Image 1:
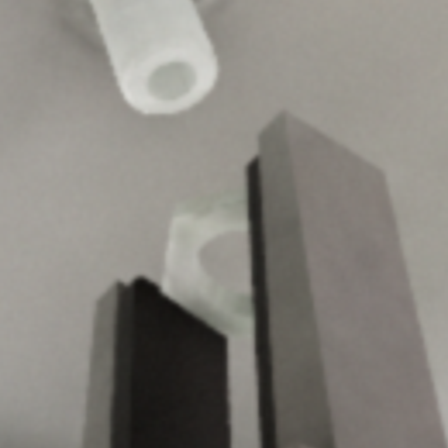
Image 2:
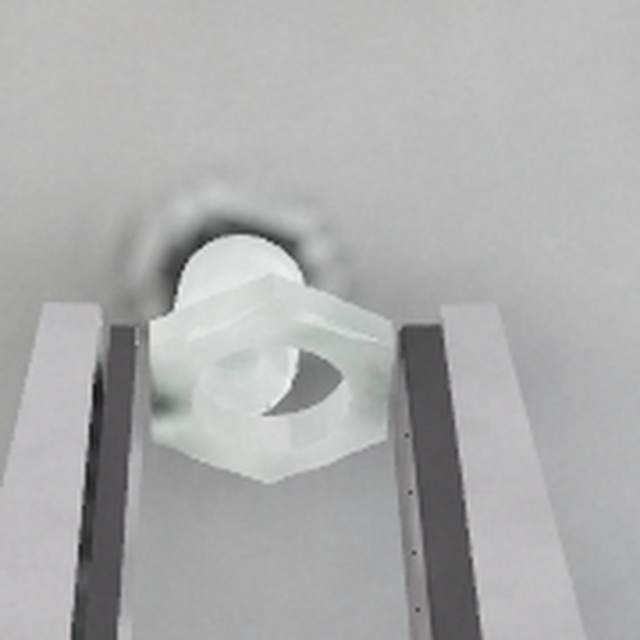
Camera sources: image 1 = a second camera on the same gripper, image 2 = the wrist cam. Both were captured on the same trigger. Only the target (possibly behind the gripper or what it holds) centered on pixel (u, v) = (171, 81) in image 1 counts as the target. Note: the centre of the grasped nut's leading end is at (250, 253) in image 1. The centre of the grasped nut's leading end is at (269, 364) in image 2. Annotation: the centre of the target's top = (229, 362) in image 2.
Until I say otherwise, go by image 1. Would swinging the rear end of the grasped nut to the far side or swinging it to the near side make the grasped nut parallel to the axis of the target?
Far side

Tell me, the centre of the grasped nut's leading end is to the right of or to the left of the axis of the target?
Right

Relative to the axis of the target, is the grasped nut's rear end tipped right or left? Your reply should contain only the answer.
Left

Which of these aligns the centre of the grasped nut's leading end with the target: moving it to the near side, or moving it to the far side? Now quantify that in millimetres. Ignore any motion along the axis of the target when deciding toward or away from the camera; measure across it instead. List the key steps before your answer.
Image 1: leading end at (250, 253), target at (171, 81)
Image 2: leading end at (269, 364), target at (229, 362)
Let g be the gap along the axis, d the offset away from image 1's camera, and s the offset to the right in image 1
s ≈ 1.2 mm
In image 1 it looks 19.9 mm out along the axis: 0.7 g + 0.71 d = 19.9
In image 2 it looks -0.4 mm out along the axis: 0.36 g - 0.82 d - 0.44 s = -0.4
Solving: g = 19.8 mm, d = 8.5 mm
=> 8.5 mm to the near side
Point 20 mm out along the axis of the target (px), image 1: (221, 212)
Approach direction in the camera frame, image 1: [-0.32, -0.75, 0.58]
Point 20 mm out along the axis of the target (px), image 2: (212, 457)
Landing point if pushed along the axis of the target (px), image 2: (280, 278)
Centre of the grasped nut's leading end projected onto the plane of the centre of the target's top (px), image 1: (200, 126)
